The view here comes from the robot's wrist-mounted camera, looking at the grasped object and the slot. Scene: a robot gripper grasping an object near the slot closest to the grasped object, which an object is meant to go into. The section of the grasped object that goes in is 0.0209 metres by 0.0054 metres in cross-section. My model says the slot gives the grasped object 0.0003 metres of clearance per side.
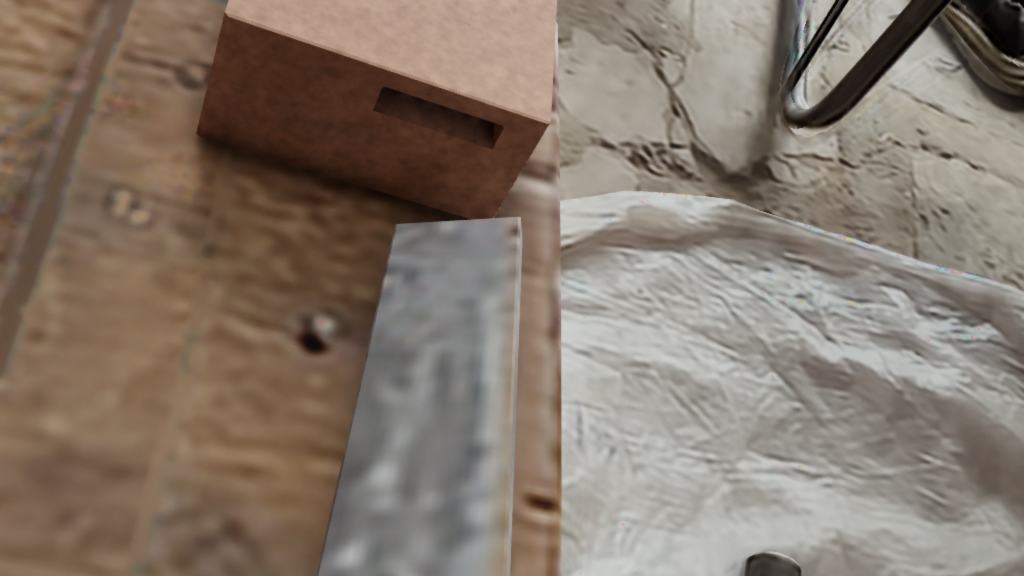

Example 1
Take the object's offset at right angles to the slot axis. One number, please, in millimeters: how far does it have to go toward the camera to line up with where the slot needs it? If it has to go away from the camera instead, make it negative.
+5 mm
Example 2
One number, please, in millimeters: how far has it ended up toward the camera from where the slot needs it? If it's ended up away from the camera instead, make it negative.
-5 mm
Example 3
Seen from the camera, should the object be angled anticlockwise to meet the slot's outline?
No
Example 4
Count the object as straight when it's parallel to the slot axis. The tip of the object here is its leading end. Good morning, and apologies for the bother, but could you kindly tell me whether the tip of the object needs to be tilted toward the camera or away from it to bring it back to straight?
Toward
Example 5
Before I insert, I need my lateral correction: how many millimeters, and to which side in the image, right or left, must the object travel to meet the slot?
6 mm, left
